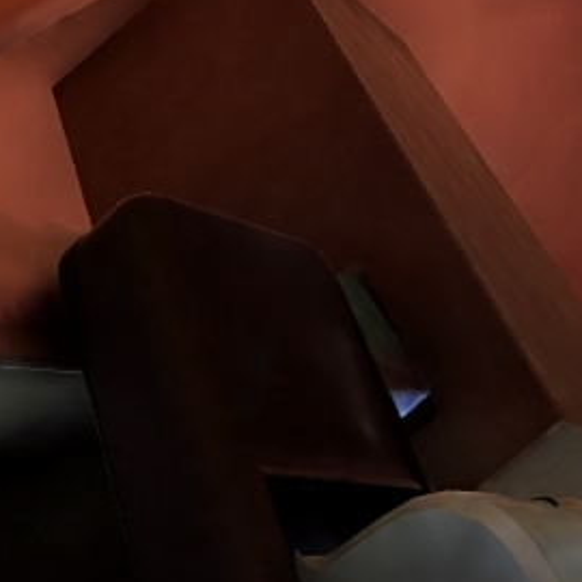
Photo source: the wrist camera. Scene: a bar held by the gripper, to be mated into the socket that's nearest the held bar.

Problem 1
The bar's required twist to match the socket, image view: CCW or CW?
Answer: CW

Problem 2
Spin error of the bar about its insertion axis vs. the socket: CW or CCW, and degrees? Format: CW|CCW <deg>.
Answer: CCW 4

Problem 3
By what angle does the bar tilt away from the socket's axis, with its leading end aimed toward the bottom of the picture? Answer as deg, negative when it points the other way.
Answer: -10

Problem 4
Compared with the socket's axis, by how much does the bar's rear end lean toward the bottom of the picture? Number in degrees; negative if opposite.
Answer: +10

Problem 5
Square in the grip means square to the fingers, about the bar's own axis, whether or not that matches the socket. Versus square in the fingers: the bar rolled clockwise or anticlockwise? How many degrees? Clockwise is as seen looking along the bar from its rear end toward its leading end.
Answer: 6 degrees anticlockwise

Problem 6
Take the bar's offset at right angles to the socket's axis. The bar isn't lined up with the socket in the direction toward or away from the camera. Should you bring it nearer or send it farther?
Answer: Farther

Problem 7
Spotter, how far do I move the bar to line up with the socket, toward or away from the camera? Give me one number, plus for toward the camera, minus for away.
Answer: -5 mm

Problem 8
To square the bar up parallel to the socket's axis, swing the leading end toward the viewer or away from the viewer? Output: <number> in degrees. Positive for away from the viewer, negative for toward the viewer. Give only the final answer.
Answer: -3

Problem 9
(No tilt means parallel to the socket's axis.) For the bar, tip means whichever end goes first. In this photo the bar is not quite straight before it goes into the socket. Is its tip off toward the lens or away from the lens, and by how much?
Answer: Away from the lens, 3°
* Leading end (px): (364, 363)
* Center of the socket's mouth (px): (341, 376)
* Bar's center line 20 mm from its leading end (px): (230, 352)
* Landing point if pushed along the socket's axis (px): (383, 372)
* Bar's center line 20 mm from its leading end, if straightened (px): (236, 308)
